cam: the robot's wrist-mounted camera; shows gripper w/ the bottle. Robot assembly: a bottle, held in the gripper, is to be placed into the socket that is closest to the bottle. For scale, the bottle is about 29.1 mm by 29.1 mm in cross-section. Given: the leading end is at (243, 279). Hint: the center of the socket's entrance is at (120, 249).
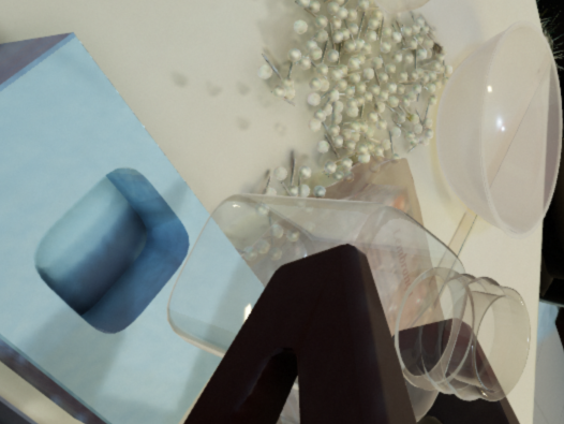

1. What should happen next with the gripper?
Swing the bottle's back end 9 deg away from the camera, pivoting on its leading end. Twist it 17 deg clockwise, as seen from its back end. Shift the bottle 3.4 mm towards the camera. Then slide it straight in.
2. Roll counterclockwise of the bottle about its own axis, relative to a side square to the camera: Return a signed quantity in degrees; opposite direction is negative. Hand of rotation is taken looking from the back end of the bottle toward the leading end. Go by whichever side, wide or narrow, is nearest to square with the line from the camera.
-11
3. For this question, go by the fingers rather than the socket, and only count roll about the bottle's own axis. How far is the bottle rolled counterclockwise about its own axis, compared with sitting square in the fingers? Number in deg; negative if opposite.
0
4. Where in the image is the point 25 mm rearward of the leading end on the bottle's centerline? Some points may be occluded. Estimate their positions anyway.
(327, 300)
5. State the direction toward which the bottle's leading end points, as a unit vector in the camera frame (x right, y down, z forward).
[-0.72, 0.00, 0.69]
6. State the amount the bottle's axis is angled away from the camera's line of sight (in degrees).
35
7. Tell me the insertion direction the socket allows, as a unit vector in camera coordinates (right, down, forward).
[-0.82, -0.04, 0.57]
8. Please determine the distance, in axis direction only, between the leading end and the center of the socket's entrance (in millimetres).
37.2
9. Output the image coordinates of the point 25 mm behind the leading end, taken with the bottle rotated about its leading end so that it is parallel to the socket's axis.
(342, 301)
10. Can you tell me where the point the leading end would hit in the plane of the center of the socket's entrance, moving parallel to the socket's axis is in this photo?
(132, 255)
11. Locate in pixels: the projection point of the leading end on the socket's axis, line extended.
(231, 274)
